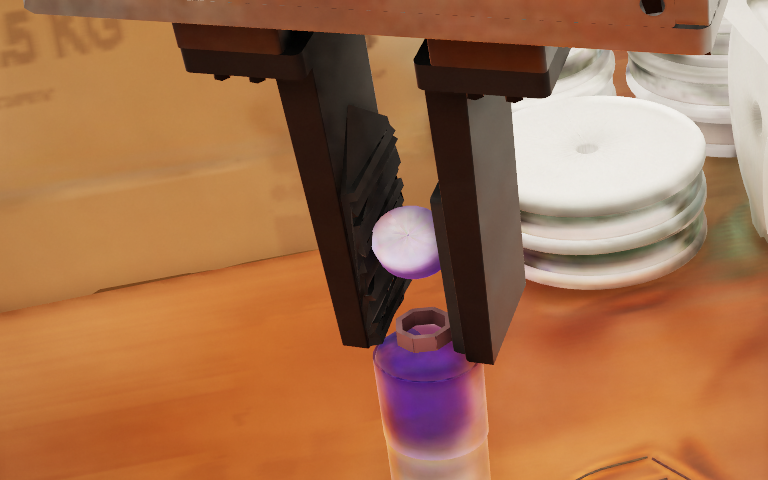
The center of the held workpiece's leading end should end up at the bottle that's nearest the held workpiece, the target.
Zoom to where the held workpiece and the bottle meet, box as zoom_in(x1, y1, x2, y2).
zoom_in(310, 200, 510, 400)
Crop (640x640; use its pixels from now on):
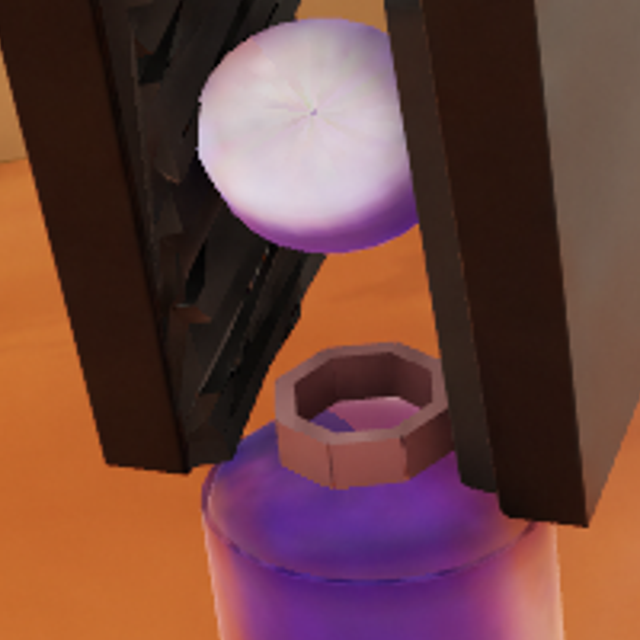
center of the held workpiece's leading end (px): (339, 157)
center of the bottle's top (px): (363, 392)
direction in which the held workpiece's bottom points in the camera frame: [0.26, 0.45, 0.86]
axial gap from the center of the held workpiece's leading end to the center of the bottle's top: 17.5 mm
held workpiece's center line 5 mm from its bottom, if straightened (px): (332, 96)
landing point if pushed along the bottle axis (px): (362, 365)

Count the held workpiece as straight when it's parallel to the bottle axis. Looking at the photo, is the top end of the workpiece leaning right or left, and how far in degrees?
Left, 11°

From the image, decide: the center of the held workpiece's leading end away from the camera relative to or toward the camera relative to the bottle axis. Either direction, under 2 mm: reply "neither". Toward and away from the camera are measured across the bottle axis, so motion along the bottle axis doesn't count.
away

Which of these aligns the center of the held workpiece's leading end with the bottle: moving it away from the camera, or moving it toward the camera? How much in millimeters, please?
3.5 mm toward

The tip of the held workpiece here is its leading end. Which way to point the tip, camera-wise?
Toward the camera.

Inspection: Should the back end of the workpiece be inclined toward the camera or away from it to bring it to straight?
The back end should be inclined 31° away from the camera.
